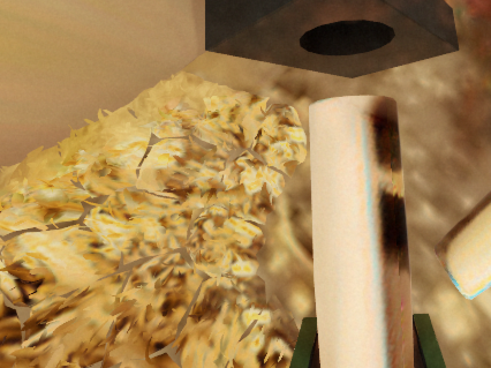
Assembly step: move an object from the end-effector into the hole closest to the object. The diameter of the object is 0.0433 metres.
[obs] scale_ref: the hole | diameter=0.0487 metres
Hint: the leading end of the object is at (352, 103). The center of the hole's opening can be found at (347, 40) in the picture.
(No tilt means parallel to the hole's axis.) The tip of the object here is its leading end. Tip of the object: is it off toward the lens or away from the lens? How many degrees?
Away from the lens, 2°
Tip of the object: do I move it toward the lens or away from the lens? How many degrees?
Toward the lens, 2°
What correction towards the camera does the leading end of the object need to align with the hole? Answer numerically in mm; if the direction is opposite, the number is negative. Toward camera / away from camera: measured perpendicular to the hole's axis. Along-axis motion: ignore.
0.6
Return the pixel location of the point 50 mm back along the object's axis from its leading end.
(359, 210)
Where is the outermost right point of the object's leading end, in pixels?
(397, 100)
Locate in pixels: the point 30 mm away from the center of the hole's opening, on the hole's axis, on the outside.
(352, 98)
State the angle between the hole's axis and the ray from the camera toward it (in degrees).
70°
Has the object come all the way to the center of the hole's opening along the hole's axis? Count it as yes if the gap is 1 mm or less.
No
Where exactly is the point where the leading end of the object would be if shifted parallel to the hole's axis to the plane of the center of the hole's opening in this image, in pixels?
(346, 41)
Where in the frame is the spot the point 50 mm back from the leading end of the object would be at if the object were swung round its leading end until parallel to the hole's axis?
(362, 209)
